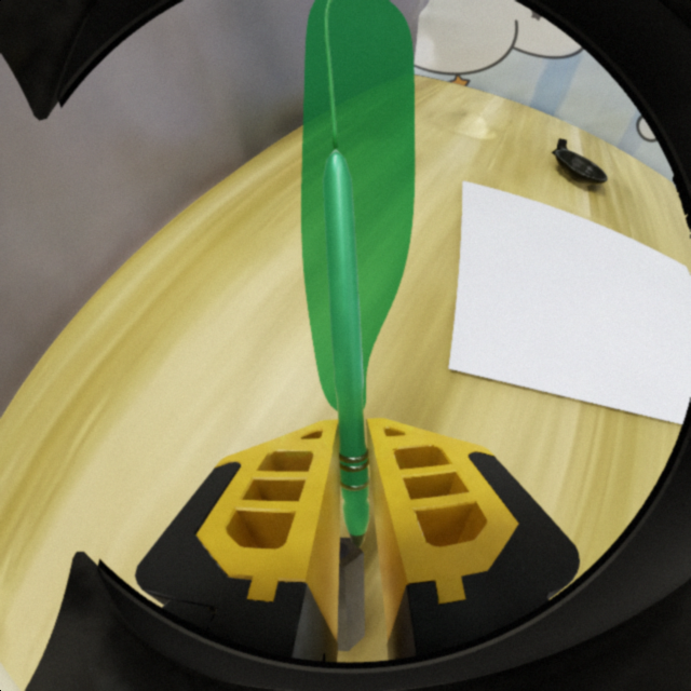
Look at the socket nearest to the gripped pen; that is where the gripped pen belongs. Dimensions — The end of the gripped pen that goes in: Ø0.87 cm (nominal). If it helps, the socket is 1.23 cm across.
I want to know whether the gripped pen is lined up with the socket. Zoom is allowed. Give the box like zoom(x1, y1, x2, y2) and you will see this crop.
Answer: zoom(290, 470, 440, 620)
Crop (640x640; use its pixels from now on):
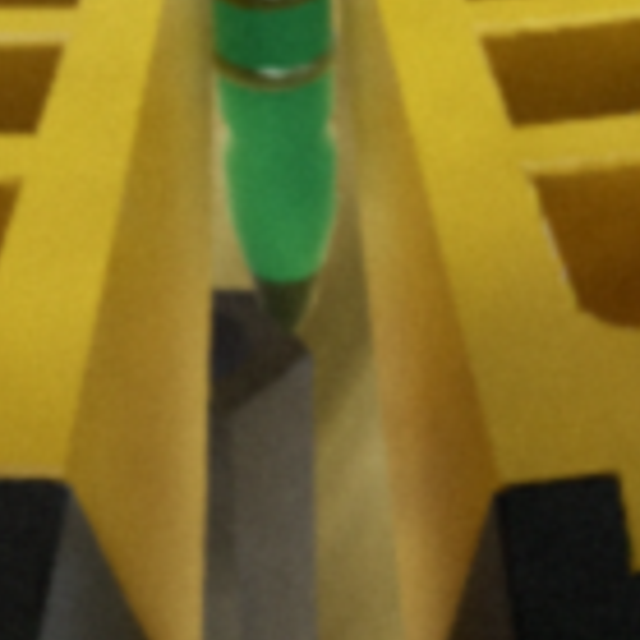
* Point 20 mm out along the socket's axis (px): [169, 148]
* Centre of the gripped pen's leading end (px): [289, 328]
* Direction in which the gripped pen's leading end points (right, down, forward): [0.06, 0.98, 0.21]
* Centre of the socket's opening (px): [180, 345]
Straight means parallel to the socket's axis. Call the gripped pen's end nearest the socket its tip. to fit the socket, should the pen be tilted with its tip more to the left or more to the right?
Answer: left
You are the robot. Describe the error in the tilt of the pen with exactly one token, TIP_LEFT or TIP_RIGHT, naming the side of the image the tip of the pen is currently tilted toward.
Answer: TIP_RIGHT
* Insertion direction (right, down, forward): [0.03, 1.00, 0.01]
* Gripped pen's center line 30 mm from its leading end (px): [273, 47]
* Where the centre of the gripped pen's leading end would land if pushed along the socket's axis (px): [289, 358]
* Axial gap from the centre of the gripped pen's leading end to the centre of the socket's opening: 3.2 mm
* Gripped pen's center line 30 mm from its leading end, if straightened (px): [282, 8]
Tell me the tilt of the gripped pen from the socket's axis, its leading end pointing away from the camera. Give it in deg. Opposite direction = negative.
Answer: 11
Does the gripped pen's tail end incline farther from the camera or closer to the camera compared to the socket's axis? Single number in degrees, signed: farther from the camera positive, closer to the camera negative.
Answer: -11
